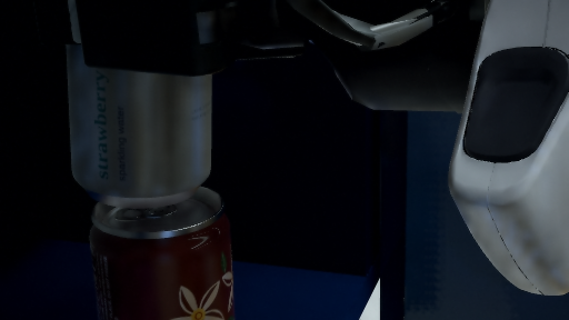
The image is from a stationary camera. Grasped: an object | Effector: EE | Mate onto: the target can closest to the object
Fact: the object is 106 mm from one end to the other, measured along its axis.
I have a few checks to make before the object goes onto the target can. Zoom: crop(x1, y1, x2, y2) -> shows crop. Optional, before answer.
crop(0, 0, 320, 320)
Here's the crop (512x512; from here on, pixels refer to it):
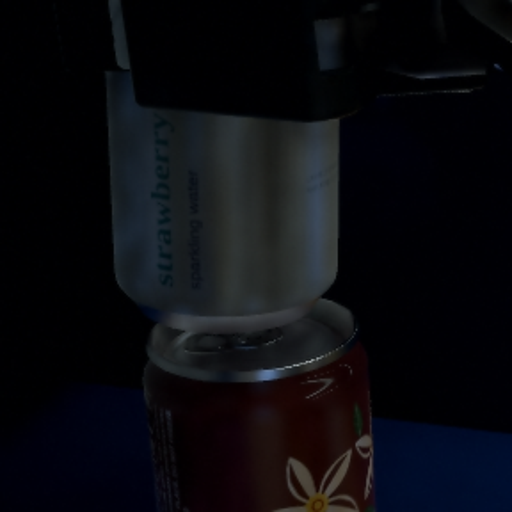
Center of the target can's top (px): (253, 329)
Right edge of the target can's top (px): (358, 319)
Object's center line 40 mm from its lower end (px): (225, 154)
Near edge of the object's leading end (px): (230, 335)
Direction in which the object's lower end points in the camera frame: [-0.04, 0.94, 0.34]
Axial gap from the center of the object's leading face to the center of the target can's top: 2.5 mm
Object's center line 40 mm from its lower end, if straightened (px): (215, 154)
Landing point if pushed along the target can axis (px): (228, 310)
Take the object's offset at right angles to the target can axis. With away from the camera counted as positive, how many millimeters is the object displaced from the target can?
15.0 mm
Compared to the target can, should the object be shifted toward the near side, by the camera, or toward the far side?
Toward the near side, 15.0 mm.
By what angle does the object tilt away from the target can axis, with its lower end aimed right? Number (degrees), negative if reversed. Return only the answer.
-4
